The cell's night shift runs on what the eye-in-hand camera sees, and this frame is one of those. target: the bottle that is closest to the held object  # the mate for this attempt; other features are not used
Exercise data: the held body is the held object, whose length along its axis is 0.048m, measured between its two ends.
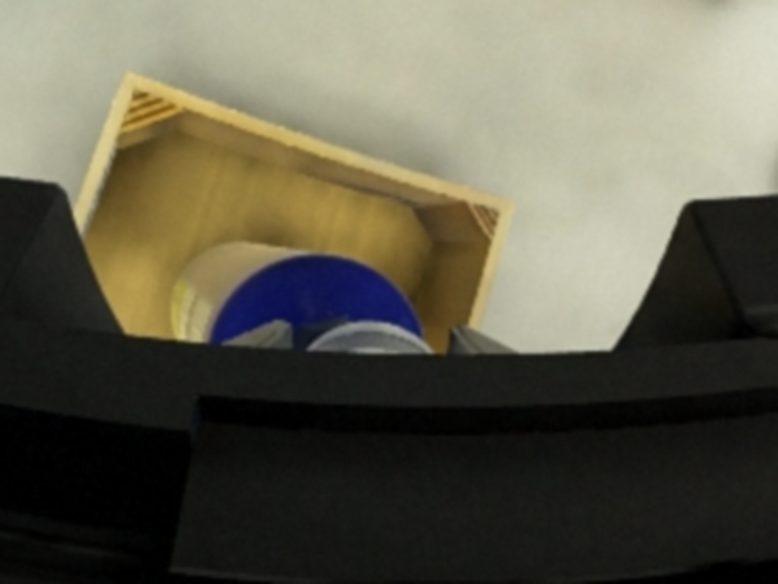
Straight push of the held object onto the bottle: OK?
Not yet. Swing the held object's back end 15° right, pivoting on its leading end. Then slide it straight on.
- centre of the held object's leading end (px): (369, 396)
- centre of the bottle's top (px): (345, 379)
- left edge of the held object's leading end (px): (289, 395)
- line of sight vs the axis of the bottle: 16°
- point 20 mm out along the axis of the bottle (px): (371, 395)
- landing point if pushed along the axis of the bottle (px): (346, 382)
